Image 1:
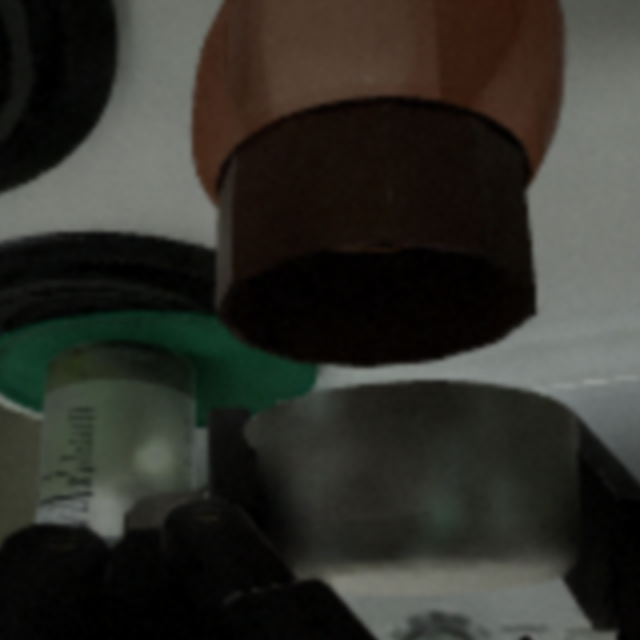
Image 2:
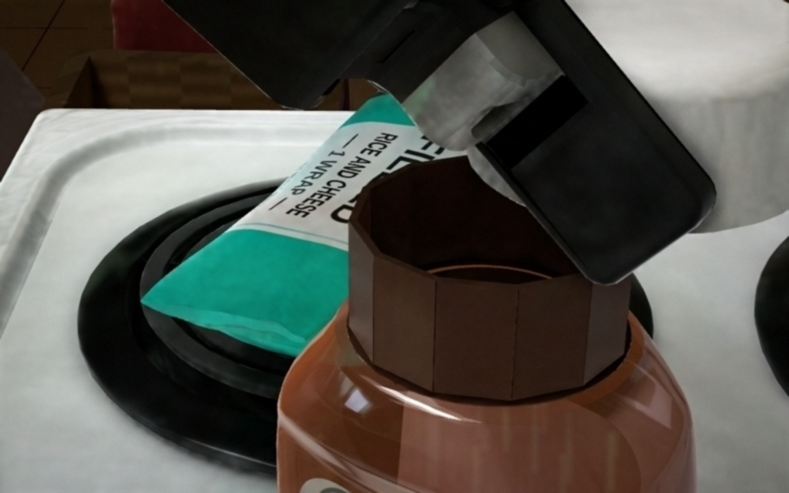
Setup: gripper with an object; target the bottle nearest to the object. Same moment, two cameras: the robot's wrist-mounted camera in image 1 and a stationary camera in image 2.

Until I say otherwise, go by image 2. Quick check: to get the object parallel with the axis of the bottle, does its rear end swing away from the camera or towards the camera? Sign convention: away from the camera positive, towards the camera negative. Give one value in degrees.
-1
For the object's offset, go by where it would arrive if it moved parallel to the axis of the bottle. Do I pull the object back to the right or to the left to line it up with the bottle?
left
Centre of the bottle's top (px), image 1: (374, 314)
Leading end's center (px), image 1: (404, 432)
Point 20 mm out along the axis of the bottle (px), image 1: (378, 444)
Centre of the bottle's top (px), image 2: (494, 214)
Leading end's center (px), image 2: (636, 157)
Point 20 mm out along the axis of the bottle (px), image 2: (500, 102)
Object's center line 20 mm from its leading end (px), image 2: (649, 37)
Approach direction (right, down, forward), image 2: [-0.01, 0.87, 0.48]
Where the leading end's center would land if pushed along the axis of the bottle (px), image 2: (629, 224)
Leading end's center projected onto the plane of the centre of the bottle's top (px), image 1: (401, 363)
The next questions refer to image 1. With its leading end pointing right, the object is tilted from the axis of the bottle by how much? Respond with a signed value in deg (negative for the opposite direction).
-1
